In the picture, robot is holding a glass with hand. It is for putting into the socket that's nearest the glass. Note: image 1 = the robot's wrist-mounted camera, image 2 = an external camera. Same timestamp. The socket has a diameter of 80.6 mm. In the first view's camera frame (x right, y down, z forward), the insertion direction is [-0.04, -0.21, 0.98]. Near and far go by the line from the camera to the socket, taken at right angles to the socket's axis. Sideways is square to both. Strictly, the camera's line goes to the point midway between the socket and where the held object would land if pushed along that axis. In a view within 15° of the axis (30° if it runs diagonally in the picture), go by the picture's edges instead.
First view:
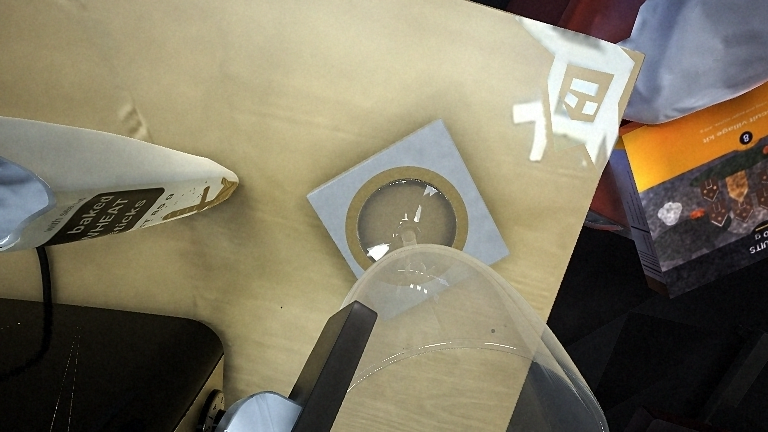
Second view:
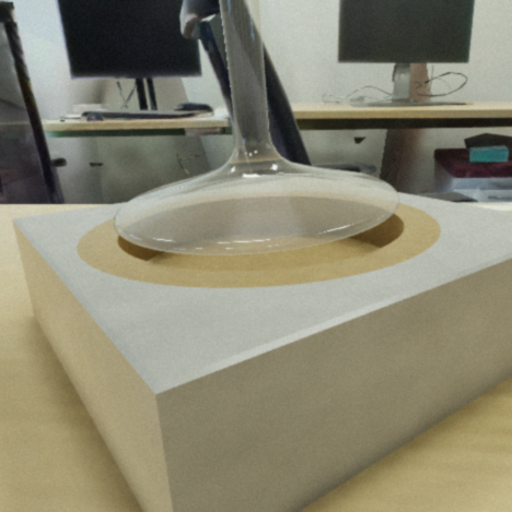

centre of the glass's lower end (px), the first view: [406, 228]
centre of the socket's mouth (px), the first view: [407, 228]
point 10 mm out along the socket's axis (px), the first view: [408, 231]
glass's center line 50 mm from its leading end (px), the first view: [411, 251]
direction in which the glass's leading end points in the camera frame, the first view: [0.00, -0.27, 0.96]
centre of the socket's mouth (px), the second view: [264, 223]
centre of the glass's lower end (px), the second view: [259, 205]
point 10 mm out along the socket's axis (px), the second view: [262, 189]
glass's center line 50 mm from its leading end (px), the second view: [240, 13]
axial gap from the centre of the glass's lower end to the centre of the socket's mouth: 5 mm
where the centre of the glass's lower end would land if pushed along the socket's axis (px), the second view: [261, 222]
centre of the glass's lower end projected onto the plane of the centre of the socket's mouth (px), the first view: [406, 227]

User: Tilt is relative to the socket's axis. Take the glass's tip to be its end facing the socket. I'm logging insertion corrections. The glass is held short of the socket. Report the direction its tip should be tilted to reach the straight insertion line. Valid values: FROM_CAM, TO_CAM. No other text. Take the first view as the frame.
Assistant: FROM_CAM

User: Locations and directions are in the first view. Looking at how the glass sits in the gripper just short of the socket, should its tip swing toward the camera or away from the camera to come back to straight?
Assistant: Its tip should swing 2° away from the camera.

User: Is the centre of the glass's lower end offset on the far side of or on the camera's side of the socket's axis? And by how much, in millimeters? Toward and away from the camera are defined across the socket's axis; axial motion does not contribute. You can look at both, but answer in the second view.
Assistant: far side, 1 mm

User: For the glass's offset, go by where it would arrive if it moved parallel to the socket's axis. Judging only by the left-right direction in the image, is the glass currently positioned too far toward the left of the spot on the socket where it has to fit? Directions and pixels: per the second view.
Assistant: Yes

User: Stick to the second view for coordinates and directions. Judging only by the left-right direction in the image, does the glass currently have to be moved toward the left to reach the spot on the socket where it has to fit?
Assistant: No
